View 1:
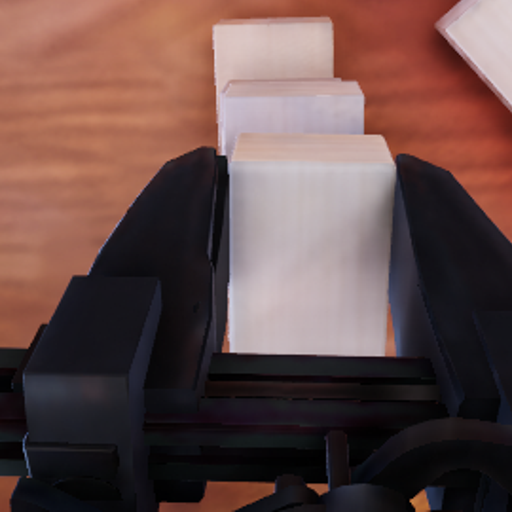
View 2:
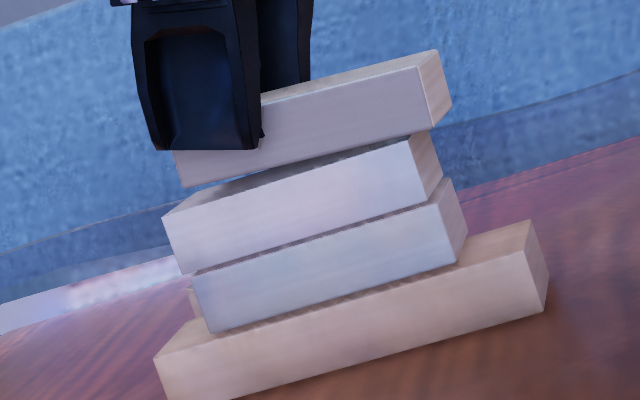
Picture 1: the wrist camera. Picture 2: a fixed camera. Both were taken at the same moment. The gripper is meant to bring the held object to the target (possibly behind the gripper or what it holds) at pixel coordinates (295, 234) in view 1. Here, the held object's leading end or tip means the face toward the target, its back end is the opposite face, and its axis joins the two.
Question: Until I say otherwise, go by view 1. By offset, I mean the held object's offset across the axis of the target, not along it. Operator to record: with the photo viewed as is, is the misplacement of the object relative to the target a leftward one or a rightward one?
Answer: Rightward
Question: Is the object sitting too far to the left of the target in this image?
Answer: No
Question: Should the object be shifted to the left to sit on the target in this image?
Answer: Yes
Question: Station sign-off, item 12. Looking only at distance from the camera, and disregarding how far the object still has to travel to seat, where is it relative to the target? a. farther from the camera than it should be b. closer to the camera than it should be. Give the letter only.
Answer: a
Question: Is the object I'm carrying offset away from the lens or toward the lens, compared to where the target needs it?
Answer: It's offset away from the lens.
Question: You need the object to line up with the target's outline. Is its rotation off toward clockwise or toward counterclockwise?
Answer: It's off toward clockwise.
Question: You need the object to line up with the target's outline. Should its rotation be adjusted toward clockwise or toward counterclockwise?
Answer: It should be adjusted toward counterclockwise.
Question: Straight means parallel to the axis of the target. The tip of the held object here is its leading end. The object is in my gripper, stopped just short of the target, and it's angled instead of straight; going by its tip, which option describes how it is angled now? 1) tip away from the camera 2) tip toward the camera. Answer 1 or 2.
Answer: 2
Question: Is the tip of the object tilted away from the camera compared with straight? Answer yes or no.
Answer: no
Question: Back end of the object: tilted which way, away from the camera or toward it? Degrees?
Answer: Away from the camera, 4°
